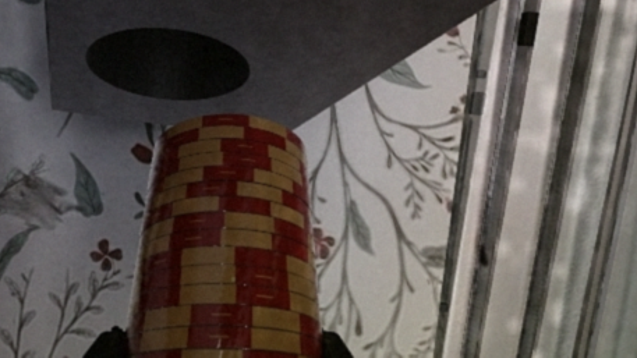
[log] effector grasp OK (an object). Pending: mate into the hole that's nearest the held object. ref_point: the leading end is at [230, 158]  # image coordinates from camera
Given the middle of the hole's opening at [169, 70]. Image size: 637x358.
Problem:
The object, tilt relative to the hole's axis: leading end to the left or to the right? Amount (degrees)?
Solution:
1° right
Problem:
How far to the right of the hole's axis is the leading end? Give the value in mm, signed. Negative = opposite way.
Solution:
17.7
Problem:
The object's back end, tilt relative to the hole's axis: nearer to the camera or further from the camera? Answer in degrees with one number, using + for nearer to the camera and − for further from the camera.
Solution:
16
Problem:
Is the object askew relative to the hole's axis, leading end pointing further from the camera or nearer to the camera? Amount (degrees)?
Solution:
16° further
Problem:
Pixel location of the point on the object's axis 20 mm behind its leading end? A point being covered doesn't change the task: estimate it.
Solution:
[228, 232]
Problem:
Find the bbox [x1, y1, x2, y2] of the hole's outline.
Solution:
[85, 27, 249, 100]
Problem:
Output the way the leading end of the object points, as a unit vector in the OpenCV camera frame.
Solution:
[0.01, -0.80, 0.60]
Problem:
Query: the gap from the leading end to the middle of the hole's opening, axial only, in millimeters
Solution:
25.0
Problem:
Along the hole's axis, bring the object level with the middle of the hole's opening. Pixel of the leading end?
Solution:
[233, 71]
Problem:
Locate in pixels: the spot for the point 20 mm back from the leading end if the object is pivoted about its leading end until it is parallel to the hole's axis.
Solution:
[228, 237]
